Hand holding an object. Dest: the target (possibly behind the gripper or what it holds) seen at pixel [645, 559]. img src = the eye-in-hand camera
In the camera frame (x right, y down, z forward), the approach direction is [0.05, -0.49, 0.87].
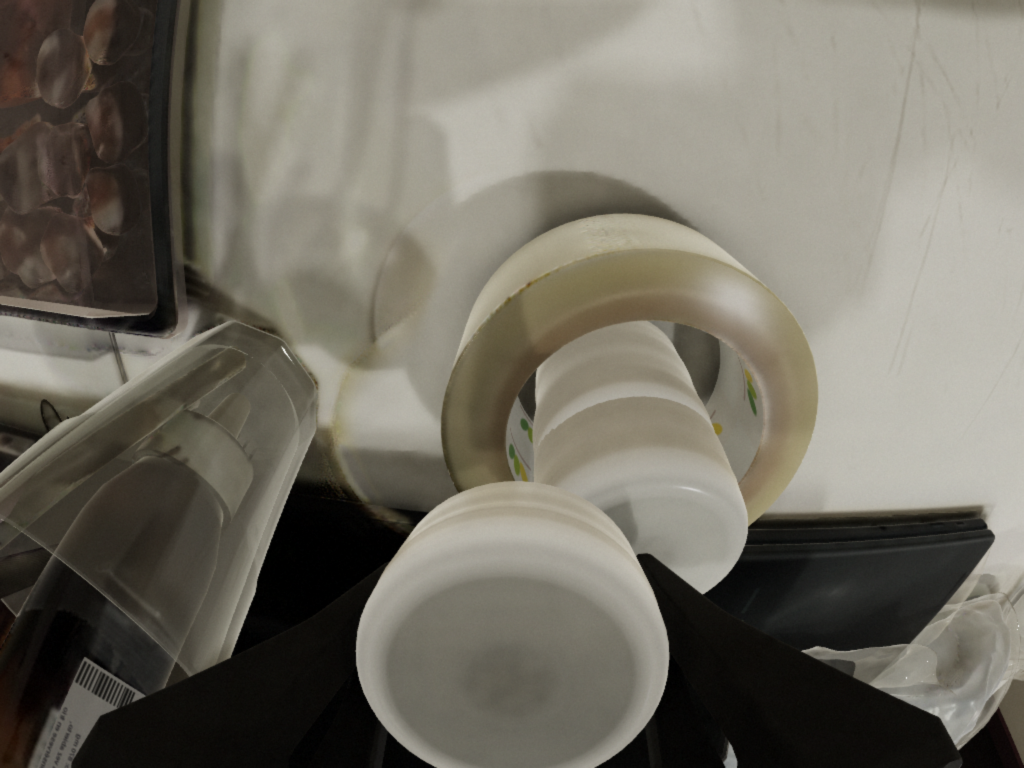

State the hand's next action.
Tilt the object's back end 3° to the left and 27° further from the camera, pivoting on its leading end. Move the object 29 mm to the right and 5 mm further from the camera. Then push it straight on.
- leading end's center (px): [516, 601]
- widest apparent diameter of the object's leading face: 247 px
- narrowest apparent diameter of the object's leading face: 216 px
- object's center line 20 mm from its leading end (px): [512, 649]
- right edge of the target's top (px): [746, 545]
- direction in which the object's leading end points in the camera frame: [0.04, -0.04, 1.00]
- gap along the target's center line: 13 mm
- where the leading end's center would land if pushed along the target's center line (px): [519, 557]
